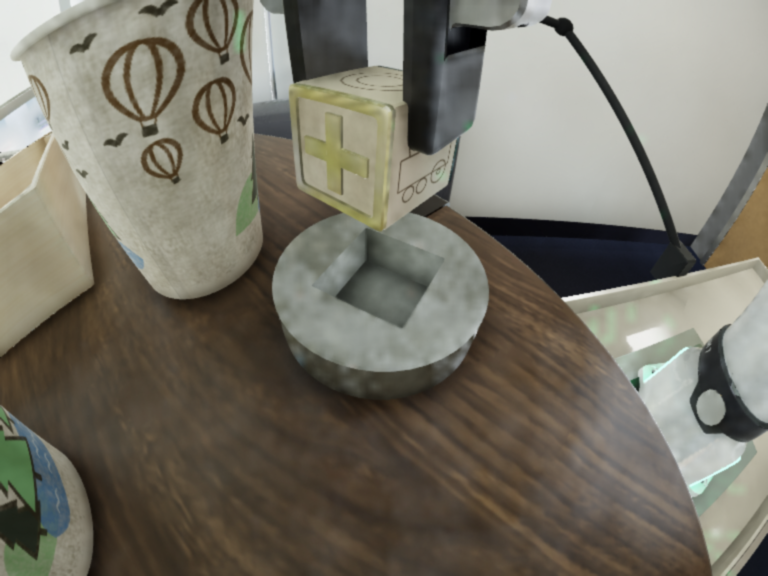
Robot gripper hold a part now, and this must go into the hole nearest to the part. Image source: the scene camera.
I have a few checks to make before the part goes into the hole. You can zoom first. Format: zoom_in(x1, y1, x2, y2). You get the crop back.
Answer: zoom_in(200, 30, 570, 400)
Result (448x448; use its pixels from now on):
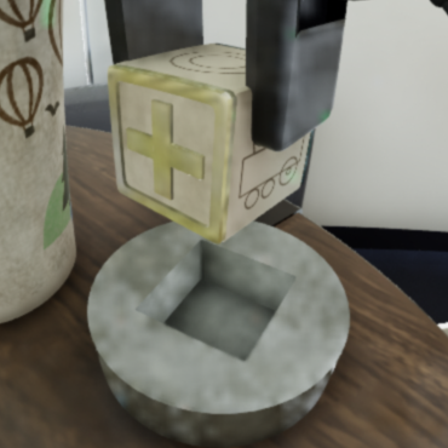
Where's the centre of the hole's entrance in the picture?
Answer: (219, 292)
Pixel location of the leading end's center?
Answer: (212, 187)
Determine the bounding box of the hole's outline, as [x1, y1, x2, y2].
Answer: [134, 239, 297, 362]
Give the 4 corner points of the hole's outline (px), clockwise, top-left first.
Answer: (201, 239), (297, 276), (244, 362), (134, 309)
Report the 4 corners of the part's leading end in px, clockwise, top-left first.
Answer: (116, 192), (207, 147), (303, 187), (219, 247)
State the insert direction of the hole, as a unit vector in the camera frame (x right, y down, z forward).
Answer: [-0.05, 0.66, 0.75]
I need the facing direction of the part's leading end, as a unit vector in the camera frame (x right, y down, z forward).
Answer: [-0.06, 0.66, 0.75]
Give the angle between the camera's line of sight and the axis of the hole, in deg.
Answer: 44.2°
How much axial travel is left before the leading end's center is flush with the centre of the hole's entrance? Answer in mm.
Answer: 32 mm
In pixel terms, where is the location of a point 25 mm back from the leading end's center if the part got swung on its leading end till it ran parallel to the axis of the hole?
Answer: (216, 80)
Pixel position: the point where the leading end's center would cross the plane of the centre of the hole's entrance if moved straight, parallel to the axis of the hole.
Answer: (209, 287)
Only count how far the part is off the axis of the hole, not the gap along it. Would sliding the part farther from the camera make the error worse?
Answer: Yes
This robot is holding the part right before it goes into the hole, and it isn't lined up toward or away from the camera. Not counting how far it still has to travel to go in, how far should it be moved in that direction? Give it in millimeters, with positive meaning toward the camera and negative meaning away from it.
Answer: +2 mm
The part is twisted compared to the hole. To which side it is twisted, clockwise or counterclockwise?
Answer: Clockwise
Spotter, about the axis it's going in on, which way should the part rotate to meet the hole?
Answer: Counterclockwise
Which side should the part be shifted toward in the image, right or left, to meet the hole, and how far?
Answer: Right, 3 mm
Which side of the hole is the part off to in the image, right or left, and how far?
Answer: Left, 3 mm
